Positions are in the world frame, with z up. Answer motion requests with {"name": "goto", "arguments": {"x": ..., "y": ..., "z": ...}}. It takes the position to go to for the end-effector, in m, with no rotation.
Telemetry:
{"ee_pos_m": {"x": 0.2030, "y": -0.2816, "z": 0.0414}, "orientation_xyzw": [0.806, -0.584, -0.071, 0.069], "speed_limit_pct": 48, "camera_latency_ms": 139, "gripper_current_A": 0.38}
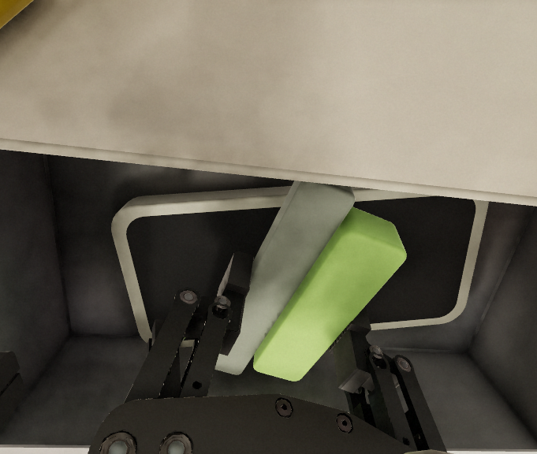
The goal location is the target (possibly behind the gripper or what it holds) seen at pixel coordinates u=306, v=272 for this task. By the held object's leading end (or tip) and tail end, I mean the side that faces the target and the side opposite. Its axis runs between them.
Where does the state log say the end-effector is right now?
{"x": 0.2030, "y": -0.2816, "z": 0.0414}
